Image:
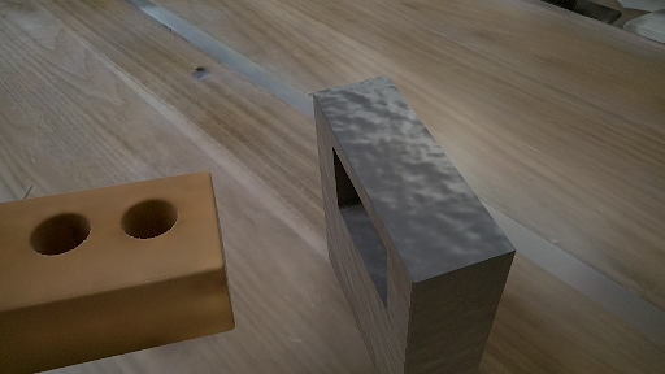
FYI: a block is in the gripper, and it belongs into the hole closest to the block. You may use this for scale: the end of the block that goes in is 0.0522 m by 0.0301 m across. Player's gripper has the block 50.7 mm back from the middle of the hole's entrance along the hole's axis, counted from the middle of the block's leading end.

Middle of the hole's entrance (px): (358, 225)
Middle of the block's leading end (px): (222, 245)
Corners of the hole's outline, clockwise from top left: (332, 144), (389, 254), (387, 312), (336, 205)
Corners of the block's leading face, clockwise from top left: (210, 169), (220, 227), (236, 330), (225, 271)
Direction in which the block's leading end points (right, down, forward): [0.97, -0.16, 0.20]
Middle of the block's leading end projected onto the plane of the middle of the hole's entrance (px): (356, 206)
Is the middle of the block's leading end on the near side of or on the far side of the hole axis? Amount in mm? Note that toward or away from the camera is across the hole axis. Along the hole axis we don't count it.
Can't tell exactly from this view: somewhere between 8.0 mm to the near side and 2.0 mm to the far side. I'd look again from closer, or from another side.
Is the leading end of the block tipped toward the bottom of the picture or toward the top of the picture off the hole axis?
Down
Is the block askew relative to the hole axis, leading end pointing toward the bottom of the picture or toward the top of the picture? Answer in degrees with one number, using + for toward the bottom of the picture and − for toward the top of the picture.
6.1
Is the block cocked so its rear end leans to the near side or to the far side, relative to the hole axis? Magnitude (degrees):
1.3° to the near side
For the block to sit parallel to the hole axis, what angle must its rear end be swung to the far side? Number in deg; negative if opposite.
1.3
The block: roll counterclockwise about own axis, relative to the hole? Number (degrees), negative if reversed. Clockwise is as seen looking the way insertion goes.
4.9
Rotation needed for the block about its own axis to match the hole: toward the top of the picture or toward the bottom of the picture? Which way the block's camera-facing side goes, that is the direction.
Down
